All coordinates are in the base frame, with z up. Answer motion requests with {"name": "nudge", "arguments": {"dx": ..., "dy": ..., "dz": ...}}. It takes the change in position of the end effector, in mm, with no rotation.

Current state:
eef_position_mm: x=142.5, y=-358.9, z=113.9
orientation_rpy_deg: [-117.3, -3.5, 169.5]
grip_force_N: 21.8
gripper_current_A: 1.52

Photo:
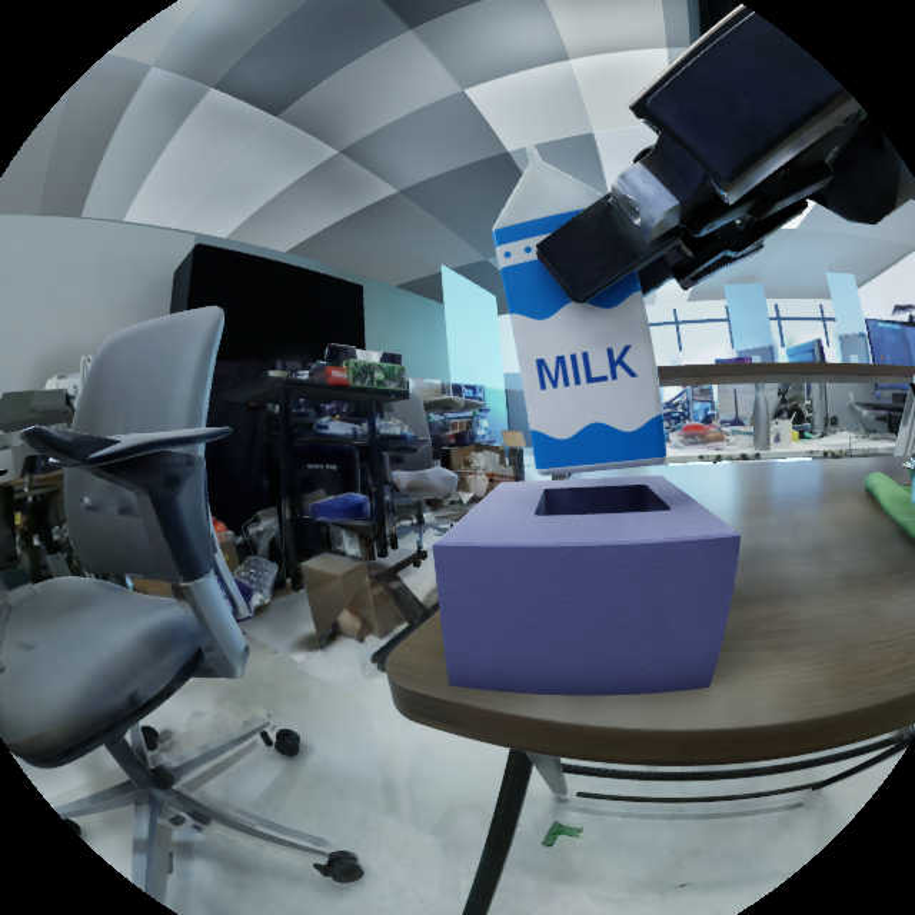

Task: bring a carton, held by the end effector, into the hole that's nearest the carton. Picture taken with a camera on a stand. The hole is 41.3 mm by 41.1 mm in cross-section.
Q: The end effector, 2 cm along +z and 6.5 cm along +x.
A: {"name": "nudge", "arguments": {"dx": 65.0, "dy": 0.0, "dz": 20.0}}
